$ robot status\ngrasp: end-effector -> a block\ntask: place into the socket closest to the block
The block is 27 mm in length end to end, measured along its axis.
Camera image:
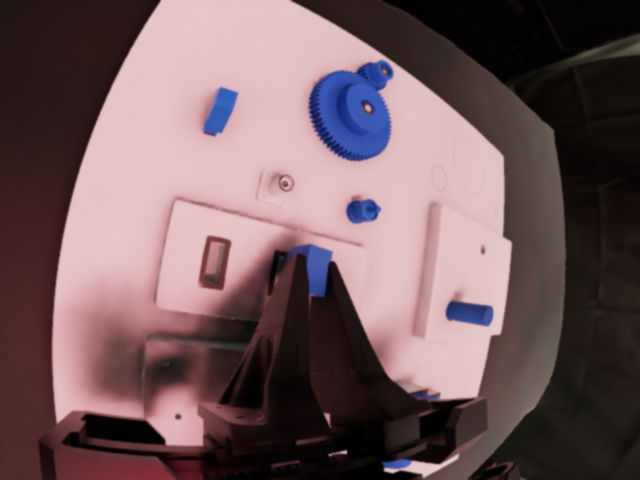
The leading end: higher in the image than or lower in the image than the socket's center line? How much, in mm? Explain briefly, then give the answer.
Leading end at (288, 271), socket at (284, 274)
Gap along the axis ≈ 3.2 mm
Pushed straight in, it lands at (285, 271)
Its miss has a component of 3.9 px up in the image
Scale that way ≈ 1.94 px/mm
Offset = 3.9 / 1.94 = 2.0 mm
Final answer: 2.0 mm higher
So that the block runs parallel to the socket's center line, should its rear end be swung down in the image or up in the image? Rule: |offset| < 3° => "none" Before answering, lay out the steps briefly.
Leading end at (288, 271)
20 mm back along its center line: (308, 270)
If it were straight, that would be at (307, 274)
The difference has a component of 4.0 px up in the image
At about 2.22 px/mm, that's 4.0 / 2.22 = 1.8 mm
Its rear end leans asin(1.8 / 20) = 5° that way, so its leading end points down in the image
Final answer: down
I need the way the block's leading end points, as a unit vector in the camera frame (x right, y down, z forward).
[-0.56, 0.10, 0.82]
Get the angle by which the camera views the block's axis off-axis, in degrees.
28
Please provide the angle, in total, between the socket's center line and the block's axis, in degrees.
5
